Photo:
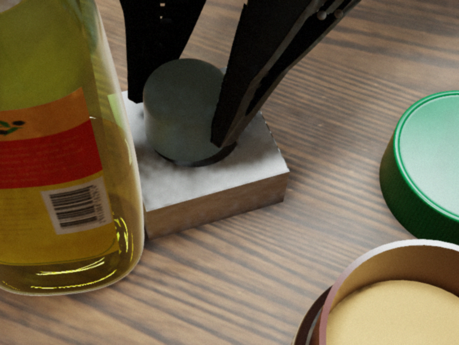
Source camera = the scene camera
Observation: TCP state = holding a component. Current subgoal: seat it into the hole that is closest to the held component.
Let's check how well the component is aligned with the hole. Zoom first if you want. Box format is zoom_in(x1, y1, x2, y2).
zoom_in(70, 40, 240, 210)
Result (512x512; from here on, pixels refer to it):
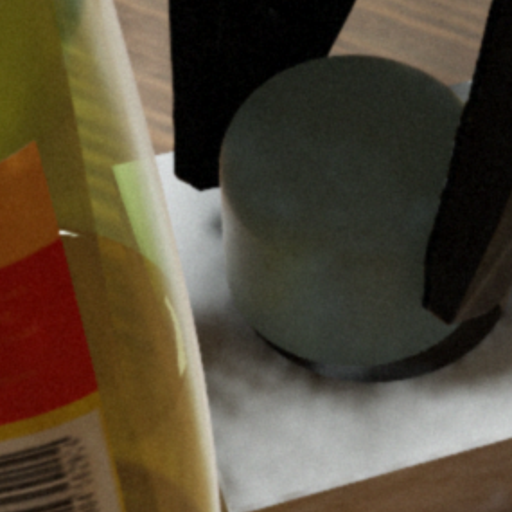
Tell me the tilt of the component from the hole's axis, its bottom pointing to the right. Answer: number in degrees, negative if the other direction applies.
0
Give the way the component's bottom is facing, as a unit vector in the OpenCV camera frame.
[-0.05, 0.56, 0.82]
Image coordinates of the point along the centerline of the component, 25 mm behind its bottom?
[354, 132]
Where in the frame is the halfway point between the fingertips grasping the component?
[336, 240]
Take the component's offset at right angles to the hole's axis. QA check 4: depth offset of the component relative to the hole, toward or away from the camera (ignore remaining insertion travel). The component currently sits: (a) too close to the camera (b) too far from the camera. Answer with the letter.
a
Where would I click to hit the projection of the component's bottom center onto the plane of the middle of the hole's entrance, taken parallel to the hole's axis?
[355, 269]
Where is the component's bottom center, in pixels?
[355, 260]
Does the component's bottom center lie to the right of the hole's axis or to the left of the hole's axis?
left
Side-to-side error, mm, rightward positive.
-2 mm
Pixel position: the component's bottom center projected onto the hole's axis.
[372, 257]
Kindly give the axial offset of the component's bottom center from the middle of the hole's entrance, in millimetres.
2 mm
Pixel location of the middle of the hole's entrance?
[372, 265]
